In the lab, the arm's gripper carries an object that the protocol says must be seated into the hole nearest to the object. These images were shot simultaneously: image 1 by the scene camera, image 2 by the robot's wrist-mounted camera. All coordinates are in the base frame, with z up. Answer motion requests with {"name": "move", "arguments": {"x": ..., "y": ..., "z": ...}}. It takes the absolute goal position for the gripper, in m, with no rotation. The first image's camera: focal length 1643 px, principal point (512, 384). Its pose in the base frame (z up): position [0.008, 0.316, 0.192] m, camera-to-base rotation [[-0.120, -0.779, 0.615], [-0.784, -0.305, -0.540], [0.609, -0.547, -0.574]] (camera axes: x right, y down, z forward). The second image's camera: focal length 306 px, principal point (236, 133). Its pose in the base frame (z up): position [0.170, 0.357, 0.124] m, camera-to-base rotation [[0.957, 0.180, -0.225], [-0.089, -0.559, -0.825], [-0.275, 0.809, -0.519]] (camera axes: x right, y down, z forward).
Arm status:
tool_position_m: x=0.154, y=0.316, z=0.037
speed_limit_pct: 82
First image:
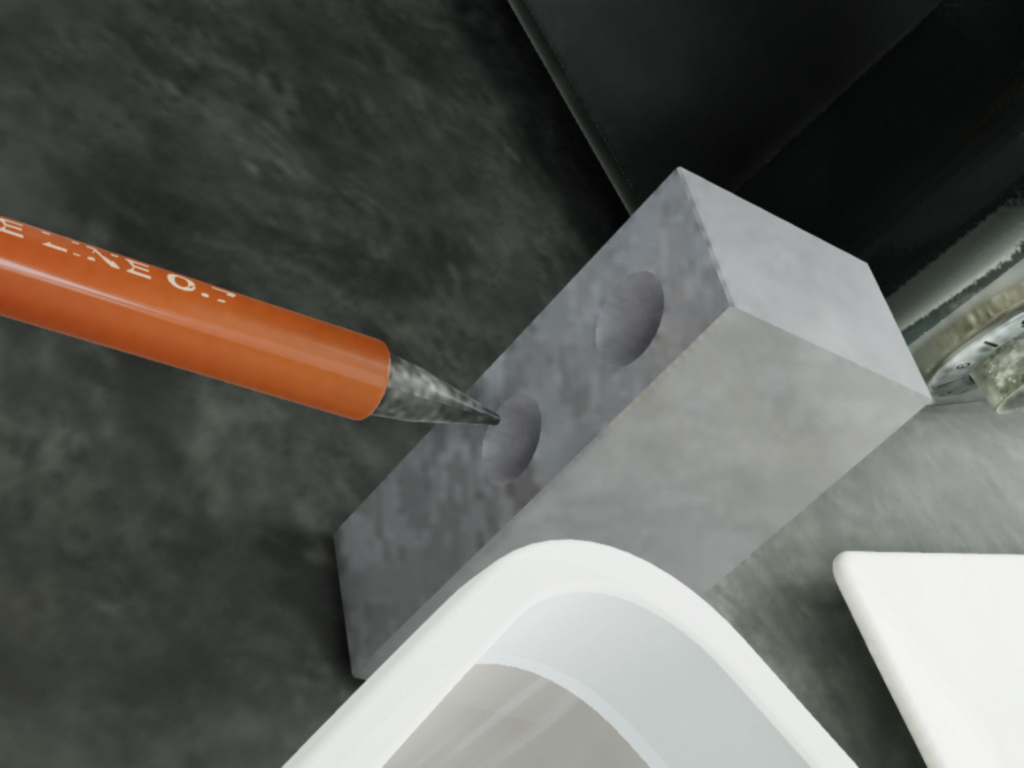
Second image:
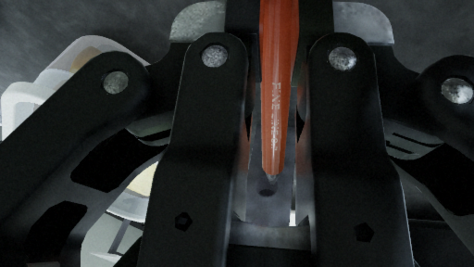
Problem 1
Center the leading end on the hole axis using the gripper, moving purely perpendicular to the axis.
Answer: {"name": "move", "arguments": {"x": 0.150, "y": 0.316, "z": 0.038}}

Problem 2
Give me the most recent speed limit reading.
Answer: 82%
